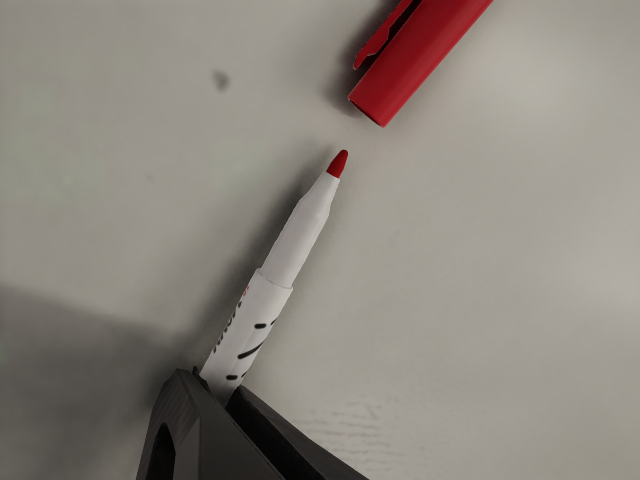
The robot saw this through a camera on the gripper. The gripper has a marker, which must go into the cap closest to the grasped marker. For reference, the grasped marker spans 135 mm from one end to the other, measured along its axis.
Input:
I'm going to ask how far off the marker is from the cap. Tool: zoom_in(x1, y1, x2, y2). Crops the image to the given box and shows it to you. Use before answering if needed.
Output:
zoom_in(210, 40, 450, 280)
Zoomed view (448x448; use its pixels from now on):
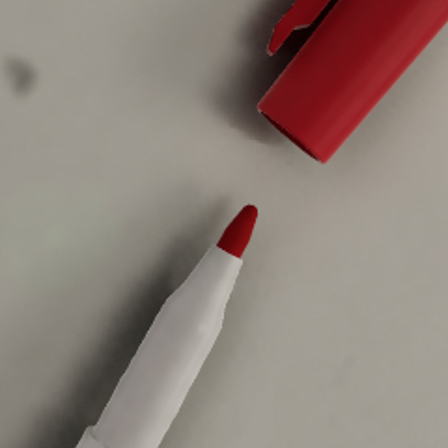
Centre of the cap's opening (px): x=290, y=136
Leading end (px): x=253, y=205
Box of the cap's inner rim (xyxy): [260, 111, 319, 161]
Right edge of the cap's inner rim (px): x=320, y=162
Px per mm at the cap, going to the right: 8.3
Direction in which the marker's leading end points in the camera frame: [0.48, -0.86, -0.16]
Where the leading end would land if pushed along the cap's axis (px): x=300, y=148

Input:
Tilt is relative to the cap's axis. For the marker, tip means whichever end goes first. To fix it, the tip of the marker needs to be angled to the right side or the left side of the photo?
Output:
It needs to be angled to the right side.

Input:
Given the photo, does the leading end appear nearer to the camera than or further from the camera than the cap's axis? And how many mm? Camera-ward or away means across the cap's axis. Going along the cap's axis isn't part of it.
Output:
Hard to tell from this view: somewhere between 7.0 mm nearer and 7.0 mm further. A closer look or another angle would help.

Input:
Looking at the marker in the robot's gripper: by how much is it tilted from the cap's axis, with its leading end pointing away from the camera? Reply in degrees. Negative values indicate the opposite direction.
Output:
0

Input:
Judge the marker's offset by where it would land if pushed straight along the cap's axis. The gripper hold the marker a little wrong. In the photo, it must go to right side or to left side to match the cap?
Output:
Left side

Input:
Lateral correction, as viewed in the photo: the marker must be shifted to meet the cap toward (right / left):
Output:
Left
